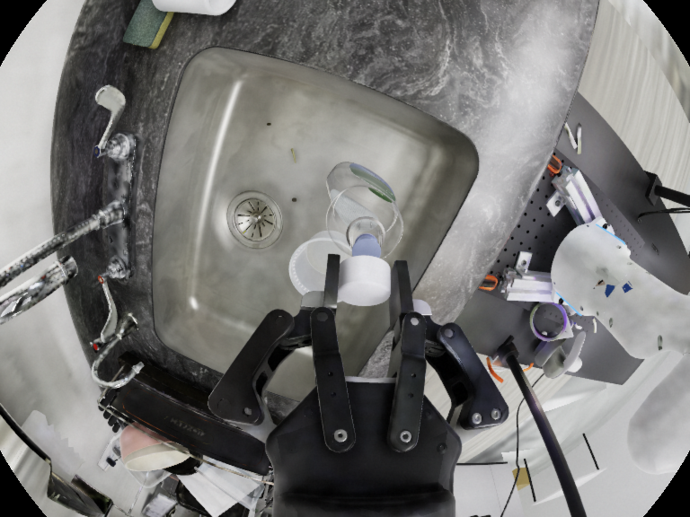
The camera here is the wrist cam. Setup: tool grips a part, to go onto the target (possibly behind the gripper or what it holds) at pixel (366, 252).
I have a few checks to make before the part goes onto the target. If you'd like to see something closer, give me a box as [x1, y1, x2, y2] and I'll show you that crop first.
[310, 210, 420, 320]
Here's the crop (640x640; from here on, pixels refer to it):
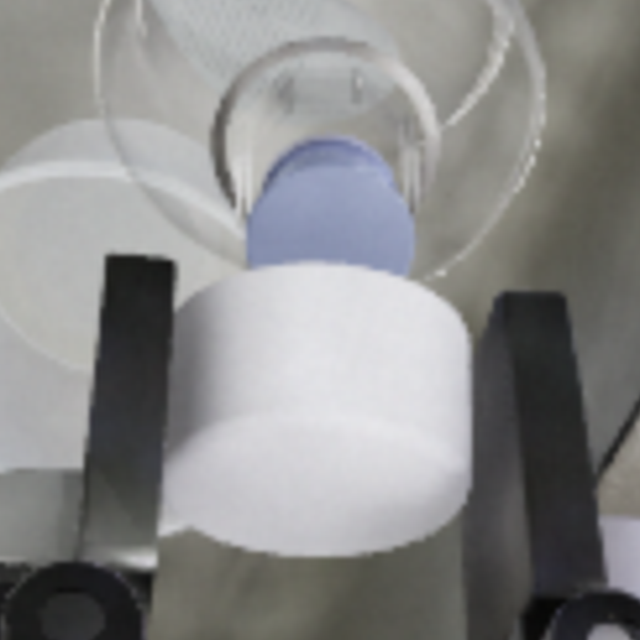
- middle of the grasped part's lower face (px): (316, 347)
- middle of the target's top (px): (330, 243)
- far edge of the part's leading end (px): (323, 419)
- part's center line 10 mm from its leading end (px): (314, 430)
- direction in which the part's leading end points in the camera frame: [0.05, -0.83, 0.55]
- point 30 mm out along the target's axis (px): (335, 361)
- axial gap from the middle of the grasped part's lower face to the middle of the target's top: 27.3 mm
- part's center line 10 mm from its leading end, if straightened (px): (317, 393)
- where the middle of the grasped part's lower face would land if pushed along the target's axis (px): (313, 241)
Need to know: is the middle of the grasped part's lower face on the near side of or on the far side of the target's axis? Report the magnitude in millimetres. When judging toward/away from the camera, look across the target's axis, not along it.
near side, 0.4 mm
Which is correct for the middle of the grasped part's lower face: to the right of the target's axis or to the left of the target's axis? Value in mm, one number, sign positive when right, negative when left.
-2.0
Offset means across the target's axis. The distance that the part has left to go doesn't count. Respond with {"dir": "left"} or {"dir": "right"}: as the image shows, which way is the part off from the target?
{"dir": "left"}
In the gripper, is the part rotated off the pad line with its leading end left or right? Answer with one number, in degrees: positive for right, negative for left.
0.2
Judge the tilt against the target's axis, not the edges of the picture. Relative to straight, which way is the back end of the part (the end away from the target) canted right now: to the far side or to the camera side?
Far side
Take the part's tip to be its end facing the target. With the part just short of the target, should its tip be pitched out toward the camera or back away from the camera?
Back away from the camera
